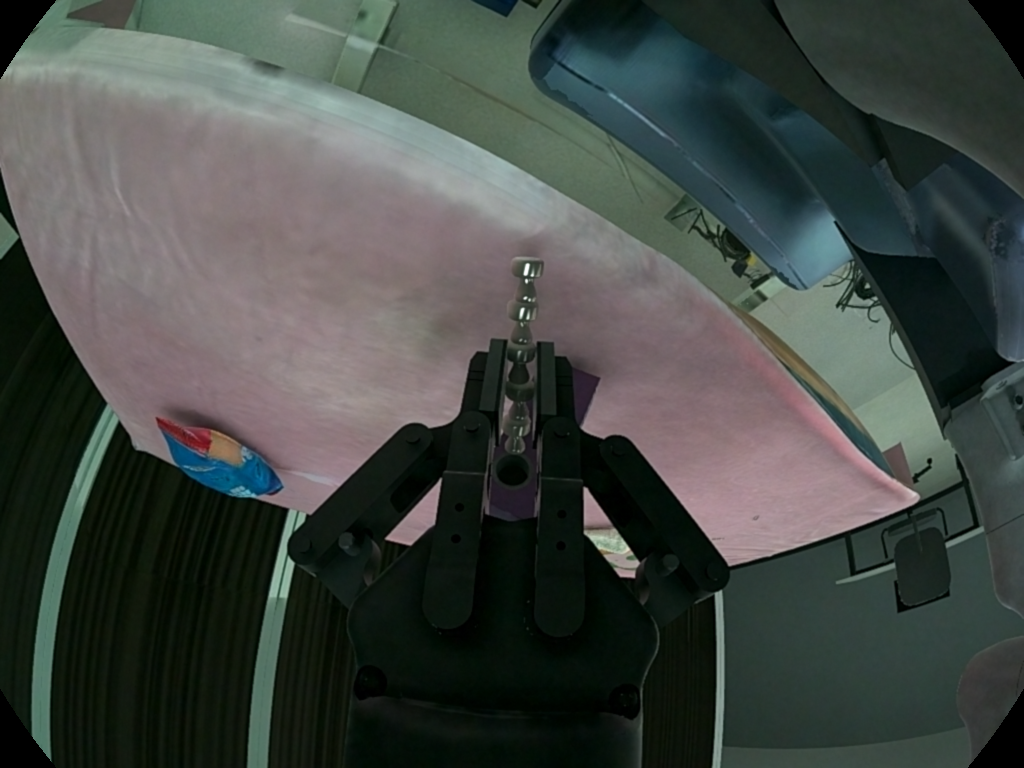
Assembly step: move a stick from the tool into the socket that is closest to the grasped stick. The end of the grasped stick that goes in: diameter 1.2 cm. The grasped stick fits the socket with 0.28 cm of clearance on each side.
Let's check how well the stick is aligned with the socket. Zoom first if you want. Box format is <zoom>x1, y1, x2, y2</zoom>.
<zoom>390, 360, 620, 590</zoom>
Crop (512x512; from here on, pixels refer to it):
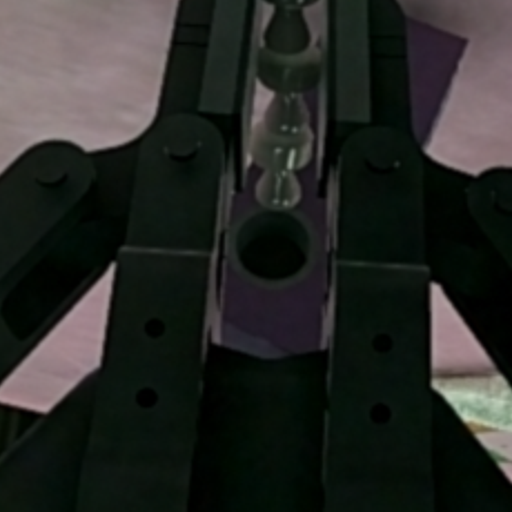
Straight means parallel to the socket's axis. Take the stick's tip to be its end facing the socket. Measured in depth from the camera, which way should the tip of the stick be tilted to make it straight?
Away from the camera
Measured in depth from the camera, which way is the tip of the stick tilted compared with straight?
Toward the camera
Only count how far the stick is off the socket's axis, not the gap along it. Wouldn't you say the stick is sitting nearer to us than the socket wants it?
Yes
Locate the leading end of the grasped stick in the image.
(277, 200)
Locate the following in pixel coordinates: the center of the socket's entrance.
(272, 244)
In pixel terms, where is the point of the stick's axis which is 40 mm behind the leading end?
(287, 11)
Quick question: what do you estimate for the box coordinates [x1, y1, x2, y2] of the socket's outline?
[235, 210, 310, 280]
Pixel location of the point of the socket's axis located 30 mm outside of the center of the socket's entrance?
(274, 189)
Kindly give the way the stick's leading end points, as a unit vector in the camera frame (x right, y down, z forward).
[-0.04, 0.91, 0.42]
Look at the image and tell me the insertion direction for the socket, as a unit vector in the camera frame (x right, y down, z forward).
[-0.01, 0.56, 0.83]
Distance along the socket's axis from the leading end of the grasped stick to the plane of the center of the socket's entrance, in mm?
35 mm
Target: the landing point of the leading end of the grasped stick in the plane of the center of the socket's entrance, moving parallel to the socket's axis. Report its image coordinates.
(274, 264)
